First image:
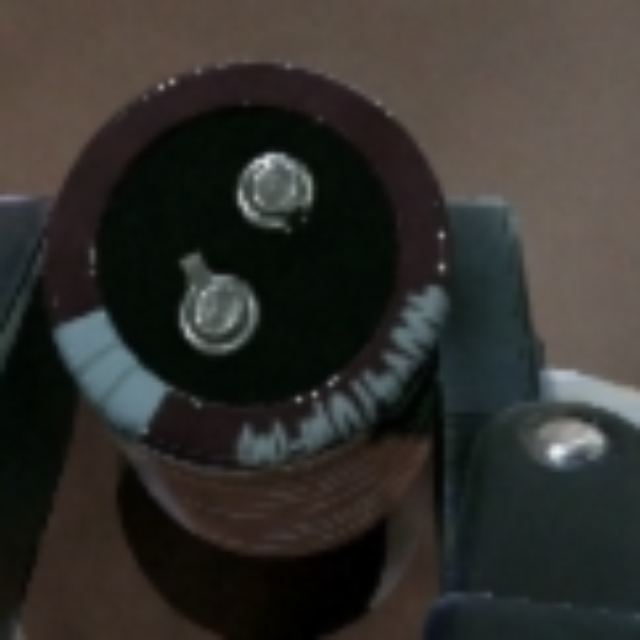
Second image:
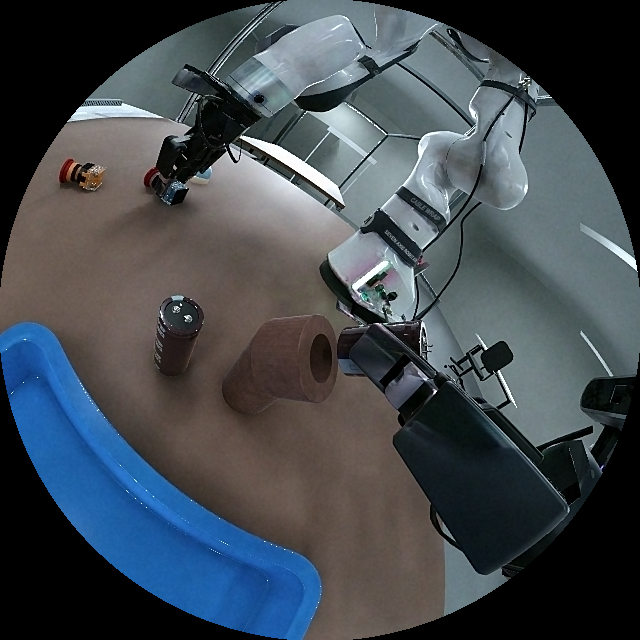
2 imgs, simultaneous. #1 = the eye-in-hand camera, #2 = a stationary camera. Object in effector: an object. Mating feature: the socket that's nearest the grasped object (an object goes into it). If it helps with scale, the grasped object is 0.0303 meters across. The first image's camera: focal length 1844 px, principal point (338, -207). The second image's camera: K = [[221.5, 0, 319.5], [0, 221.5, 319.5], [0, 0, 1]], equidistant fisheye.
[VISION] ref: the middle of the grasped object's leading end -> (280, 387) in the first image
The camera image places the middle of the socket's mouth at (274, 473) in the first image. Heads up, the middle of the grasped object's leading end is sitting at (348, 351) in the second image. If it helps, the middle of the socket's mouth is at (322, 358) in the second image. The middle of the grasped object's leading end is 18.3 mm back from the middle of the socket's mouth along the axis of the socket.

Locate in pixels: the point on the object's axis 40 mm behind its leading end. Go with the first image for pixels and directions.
(251, 269)
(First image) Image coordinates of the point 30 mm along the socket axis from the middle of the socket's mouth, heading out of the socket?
(304, 404)
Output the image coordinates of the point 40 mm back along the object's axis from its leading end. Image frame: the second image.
(414, 349)
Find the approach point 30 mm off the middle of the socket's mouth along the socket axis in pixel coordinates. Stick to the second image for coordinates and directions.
(368, 358)
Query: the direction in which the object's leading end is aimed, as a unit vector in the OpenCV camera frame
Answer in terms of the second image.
[-0.82, 0.09, 0.57]
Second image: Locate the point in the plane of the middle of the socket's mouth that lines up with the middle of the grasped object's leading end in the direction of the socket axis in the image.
(321, 351)
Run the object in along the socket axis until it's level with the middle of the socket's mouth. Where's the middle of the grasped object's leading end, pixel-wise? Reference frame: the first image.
(264, 430)
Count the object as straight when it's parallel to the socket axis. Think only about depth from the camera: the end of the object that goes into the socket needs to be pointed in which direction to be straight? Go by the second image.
Toward the camera
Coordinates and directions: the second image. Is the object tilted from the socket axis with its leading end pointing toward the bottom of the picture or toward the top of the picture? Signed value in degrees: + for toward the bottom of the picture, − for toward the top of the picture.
0
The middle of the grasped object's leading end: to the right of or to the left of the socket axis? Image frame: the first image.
Left
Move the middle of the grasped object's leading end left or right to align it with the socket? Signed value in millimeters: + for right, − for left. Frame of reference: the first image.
1.1
